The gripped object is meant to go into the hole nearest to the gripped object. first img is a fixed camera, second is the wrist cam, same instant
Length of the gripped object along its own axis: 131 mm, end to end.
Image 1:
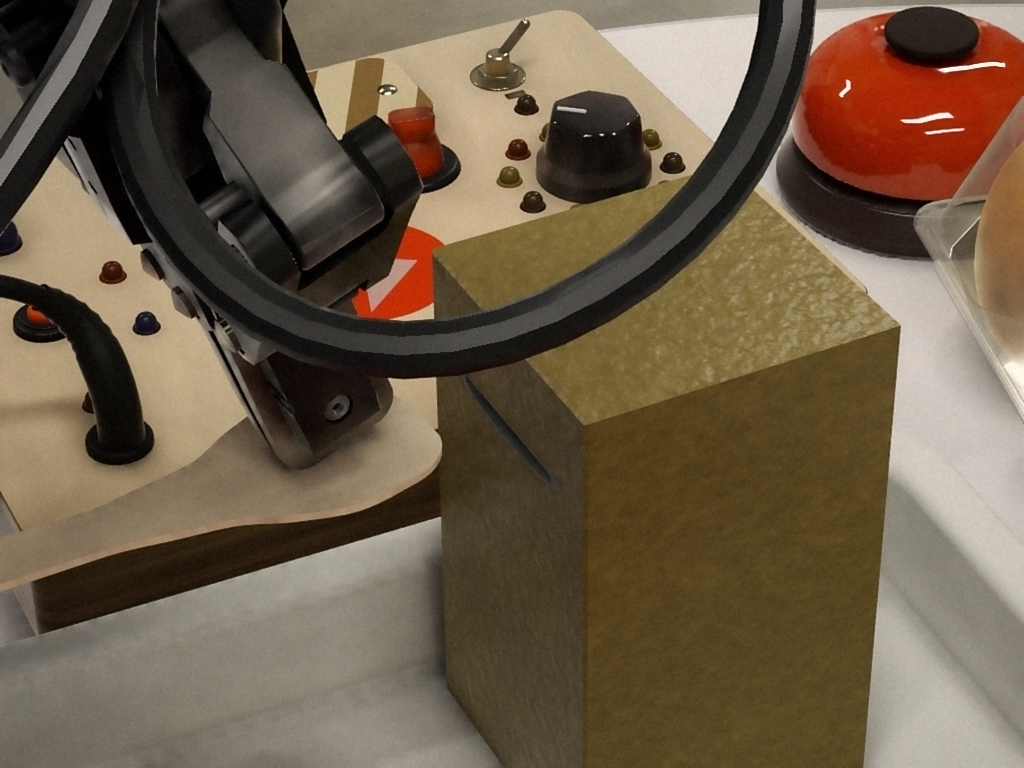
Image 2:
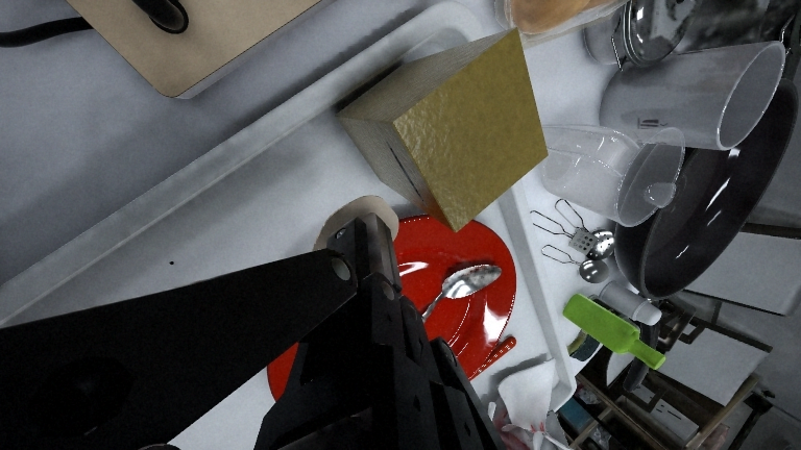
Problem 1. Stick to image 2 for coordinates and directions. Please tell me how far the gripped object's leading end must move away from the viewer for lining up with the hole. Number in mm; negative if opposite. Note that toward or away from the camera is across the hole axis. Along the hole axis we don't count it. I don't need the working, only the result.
+7
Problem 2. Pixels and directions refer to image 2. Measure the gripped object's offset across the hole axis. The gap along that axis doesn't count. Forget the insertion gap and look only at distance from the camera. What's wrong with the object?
Too close to the camera.
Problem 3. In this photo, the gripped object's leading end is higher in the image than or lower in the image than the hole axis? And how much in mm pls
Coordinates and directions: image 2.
6 mm lower
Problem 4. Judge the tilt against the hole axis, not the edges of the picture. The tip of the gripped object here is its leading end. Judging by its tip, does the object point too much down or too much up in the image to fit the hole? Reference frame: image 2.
up
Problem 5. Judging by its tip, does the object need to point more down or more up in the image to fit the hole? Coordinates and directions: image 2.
down
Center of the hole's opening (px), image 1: (507, 432)
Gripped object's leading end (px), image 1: (424, 422)
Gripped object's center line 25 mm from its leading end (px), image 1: (290, 466)
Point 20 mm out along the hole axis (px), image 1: (401, 466)
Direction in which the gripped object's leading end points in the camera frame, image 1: [0.86, -0.27, 0.42]
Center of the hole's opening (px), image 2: (407, 176)
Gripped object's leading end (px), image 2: (390, 207)
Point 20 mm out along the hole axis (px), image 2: (374, 202)
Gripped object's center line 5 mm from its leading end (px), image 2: (381, 214)
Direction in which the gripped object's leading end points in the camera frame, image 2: [0.72, -0.69, 0.09]
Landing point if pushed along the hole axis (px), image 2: (418, 184)
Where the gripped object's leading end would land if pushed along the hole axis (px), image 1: (512, 395)
